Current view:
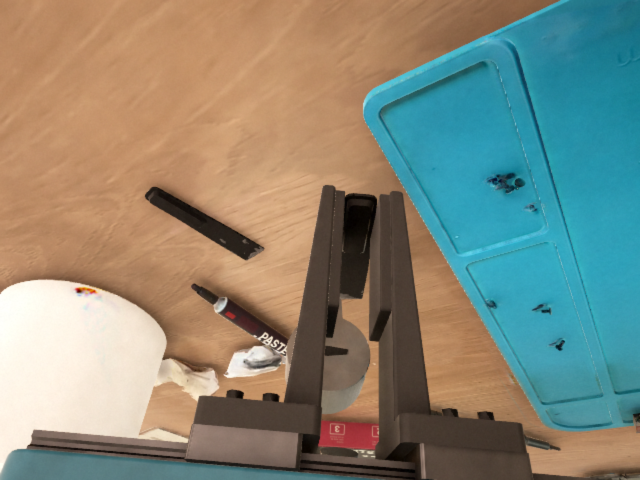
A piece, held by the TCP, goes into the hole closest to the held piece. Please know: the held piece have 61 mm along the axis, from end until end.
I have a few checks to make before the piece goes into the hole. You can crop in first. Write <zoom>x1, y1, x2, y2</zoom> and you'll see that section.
<zoom>210, 210, 440, 440</zoom>
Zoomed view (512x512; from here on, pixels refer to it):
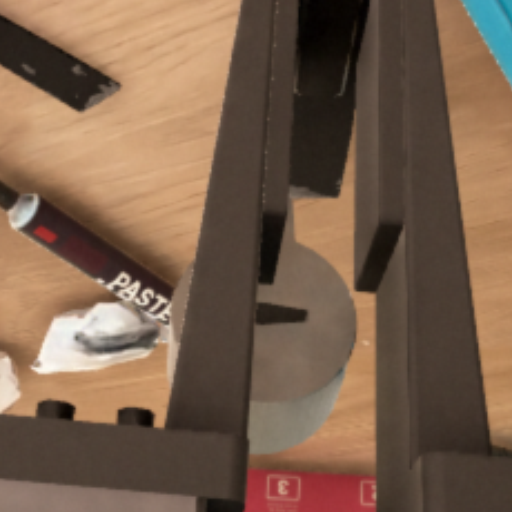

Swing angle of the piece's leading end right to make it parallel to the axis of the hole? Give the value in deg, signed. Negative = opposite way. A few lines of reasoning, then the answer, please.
Leading end at (297, 198)
50 mm back along its center line: (330, 20)
If it were straight, that would be at (334, 9)
The difference has a component of 2.4 px left
At about 6.68 px/mm, that's 2.4 / 6.68 = 0.4 mm
Its tail end leans asin(0.4 / 50) = 0° that way
So: 0

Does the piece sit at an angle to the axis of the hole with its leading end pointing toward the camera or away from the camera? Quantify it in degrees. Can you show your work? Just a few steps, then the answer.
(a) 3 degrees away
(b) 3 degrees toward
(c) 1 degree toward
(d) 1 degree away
Leading end at (297, 198)
50 mm back along its center line: (330, 20)
If it were straight, that would be at (334, 9)
The difference has a component of 11.3 px toward the camera
At about 4.69 px/mm, that's 11.3 / 4.69 = 2.4 mm
Its tail end leans asin(2.4 / 50) = 3° that way, so its leading end points away from the camera
So: a

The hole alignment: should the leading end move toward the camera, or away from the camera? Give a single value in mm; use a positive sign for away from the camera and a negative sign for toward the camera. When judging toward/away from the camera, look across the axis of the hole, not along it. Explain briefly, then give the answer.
Leading end at (297, 198), hole at (264, 313)
Gap along the axis ≈ 26.7 mm
Pushed straight in, it lands at (283, 272)
Its miss has a component of 44.2 px away from the camera
Scale that way ≈ 4.37 px/mm
Offset = 44.2 / 4.37 = 10.1 mm
So: -10.1

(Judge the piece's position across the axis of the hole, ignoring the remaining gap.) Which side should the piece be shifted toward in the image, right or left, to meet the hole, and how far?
Left, 2.2 mm

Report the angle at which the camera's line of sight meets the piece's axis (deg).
32 degrees

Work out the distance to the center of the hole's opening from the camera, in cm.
21.3 cm

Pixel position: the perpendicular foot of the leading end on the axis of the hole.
(277, 241)
